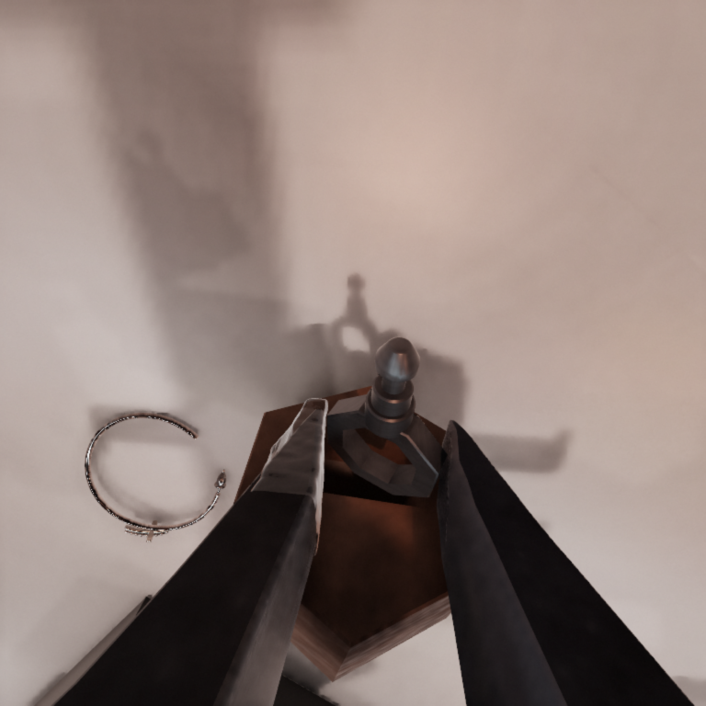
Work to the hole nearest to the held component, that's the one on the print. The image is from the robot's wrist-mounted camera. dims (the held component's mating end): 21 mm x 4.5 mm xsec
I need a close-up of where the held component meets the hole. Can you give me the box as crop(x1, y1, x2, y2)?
crop(210, 180, 600, 570)
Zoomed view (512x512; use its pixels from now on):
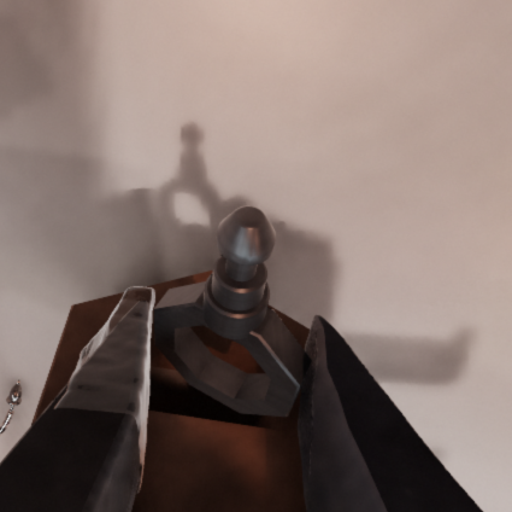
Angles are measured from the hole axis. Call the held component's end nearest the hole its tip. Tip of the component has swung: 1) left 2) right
2
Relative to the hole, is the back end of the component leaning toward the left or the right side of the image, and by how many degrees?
Toward the left side, 4 degrees
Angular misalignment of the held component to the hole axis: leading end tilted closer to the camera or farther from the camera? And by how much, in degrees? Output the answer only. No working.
farther, 7°
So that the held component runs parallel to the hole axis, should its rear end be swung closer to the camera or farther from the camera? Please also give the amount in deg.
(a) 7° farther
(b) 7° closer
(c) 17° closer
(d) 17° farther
a
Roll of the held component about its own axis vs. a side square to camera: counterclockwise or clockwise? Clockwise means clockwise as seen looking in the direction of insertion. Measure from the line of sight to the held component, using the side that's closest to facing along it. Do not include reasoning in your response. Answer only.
clockwise
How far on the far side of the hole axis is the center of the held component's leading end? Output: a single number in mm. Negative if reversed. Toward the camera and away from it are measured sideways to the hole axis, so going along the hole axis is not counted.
-2.3
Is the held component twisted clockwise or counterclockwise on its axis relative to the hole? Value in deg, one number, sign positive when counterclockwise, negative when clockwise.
-25
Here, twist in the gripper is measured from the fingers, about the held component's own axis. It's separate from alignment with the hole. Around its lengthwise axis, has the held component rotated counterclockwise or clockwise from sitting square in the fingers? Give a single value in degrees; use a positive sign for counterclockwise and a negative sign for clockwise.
-27
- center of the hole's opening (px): (201, 395)
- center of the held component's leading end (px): (221, 387)
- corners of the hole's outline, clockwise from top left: (132, 363), (274, 385), (276, 429), (123, 406)
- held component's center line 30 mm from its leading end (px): (242, 258)
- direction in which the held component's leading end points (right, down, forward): [-0.03, 0.69, 0.72]
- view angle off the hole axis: 32°
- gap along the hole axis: 7.5 mm
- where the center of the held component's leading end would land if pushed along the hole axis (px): (212, 412)
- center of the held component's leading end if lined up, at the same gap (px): (209, 369)
